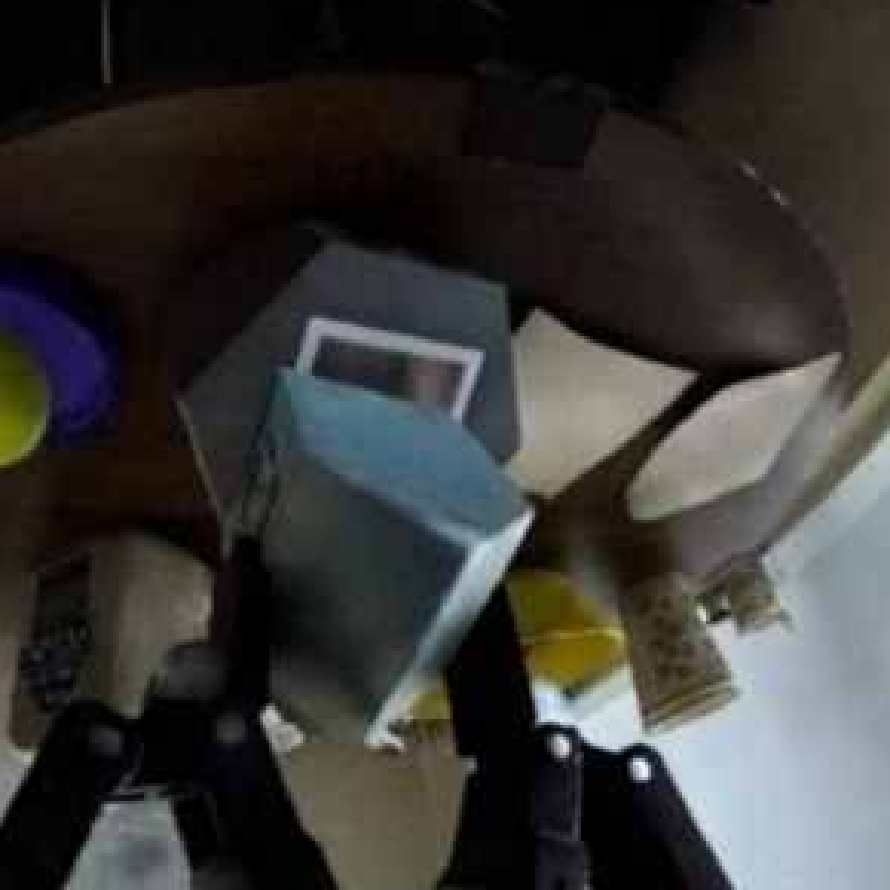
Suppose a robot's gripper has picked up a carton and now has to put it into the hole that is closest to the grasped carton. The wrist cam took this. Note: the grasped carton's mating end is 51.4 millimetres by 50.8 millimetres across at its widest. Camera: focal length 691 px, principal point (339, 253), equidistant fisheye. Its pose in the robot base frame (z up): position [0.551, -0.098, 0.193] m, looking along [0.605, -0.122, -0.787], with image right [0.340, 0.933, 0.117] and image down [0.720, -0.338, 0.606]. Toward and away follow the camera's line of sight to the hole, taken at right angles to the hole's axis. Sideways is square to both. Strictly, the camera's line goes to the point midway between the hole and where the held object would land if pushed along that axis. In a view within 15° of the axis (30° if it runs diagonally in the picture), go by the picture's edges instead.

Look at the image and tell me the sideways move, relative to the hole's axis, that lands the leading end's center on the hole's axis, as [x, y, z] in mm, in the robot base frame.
[8.9, 16.8, -4.0]

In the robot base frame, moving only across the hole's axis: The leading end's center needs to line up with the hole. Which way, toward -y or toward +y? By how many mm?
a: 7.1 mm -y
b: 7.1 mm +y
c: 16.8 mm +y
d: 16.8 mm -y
c

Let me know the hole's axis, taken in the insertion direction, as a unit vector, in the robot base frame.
[0.30, -0.37, -0.88]

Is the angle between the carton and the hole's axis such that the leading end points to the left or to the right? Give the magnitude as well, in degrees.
right, 7 degrees

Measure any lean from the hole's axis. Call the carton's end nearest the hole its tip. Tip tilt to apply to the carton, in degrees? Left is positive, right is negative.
+7°

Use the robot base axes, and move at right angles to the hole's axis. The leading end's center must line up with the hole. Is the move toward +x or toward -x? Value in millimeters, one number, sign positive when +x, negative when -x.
8.9

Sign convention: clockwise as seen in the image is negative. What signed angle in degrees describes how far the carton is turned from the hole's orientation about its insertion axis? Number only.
-3

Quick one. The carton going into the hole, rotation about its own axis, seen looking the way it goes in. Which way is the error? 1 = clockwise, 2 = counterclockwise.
1

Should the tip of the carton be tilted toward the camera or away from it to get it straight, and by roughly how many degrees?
Toward the camera, 8°

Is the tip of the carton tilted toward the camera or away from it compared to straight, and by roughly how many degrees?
Away from the camera, 8°

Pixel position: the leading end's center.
(336, 473)

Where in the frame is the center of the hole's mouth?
(372, 429)

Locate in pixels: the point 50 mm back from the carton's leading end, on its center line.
(376, 581)

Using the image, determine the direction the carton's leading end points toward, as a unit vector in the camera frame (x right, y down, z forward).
[-0.17, -0.16, 0.97]

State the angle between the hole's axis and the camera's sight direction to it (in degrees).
34 degrees

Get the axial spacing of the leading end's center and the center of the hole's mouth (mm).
21.4 mm

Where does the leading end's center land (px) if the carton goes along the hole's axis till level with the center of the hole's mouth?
(312, 440)

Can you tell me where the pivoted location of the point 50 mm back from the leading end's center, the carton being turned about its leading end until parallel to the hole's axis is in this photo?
(418, 579)
